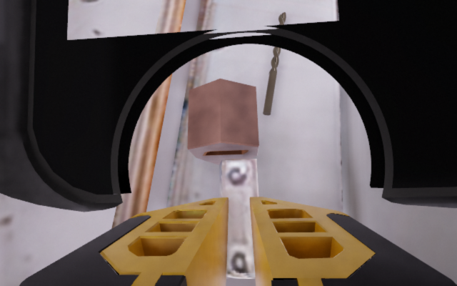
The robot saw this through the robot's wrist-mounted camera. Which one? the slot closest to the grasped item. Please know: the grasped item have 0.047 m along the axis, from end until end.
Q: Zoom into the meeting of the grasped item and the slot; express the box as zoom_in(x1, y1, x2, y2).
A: zoom_in(150, 106, 330, 286)
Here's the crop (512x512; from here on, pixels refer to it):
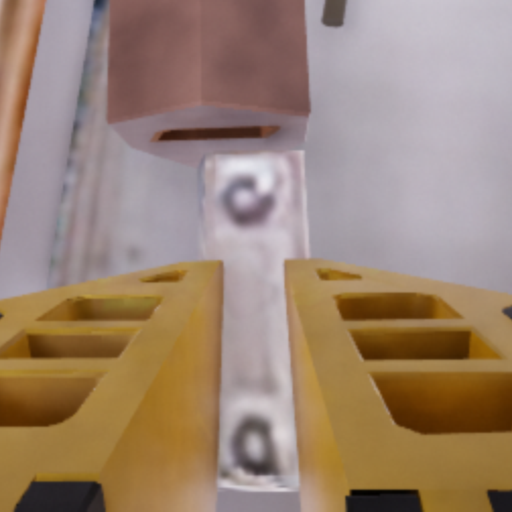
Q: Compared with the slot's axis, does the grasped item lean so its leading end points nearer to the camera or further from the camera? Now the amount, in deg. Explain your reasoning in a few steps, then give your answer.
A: If it were straight, the grasped item would be seen about 78° from end-on
It's seen about 73° from end-on
Its rear end leans 78 - 73 = 5° nearer to the camera, so its leading end points further from the camera
Answer: 5° further
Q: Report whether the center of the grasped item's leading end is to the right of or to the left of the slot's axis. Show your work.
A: Leading end at [249, 152], slot at [212, 133]
Gap along the axis ≈ 3.1 mm
Pushed straight in, it lands at [248, 133]
Its miss has a component of 35.8 px to the right
Scale that way ≈ 6.41 px/mm
Offset = 35.8 / 6.41 = 5.6 mm
Answer: Right
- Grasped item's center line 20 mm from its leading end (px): [253, 285]
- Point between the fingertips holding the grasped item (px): [252, 293]
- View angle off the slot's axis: 77°
